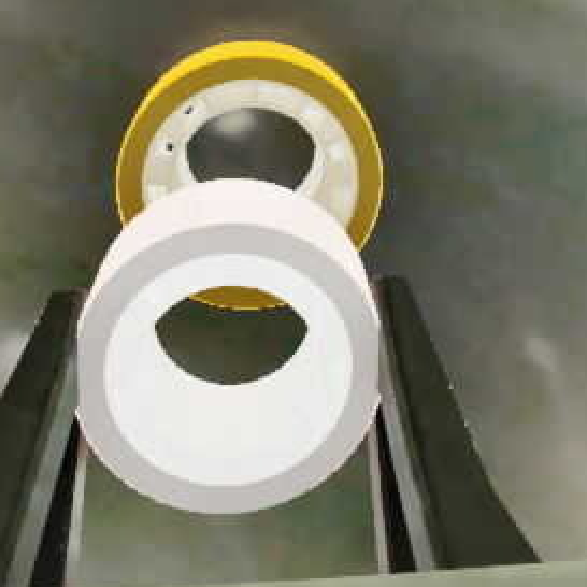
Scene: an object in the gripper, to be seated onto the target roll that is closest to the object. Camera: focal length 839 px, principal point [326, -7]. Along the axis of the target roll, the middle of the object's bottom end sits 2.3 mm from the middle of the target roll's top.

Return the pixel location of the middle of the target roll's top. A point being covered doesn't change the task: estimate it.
[251, 184]
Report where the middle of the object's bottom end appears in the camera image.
[232, 310]
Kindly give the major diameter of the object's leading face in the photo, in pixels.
278 px
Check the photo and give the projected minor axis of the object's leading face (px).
258 px
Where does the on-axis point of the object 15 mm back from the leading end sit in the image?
[230, 362]
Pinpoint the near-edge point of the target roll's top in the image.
[254, 52]
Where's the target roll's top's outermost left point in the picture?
[115, 184]
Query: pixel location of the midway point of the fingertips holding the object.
[231, 297]
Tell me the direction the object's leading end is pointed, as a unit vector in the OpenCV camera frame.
[-0.09, -0.12, 0.99]
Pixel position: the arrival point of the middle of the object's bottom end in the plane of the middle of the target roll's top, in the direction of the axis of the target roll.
[233, 303]
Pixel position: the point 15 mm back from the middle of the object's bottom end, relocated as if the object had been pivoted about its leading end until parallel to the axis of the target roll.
[230, 363]
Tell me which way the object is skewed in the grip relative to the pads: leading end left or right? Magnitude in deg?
0 degrees
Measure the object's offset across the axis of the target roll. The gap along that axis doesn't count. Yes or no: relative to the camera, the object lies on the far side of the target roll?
Yes
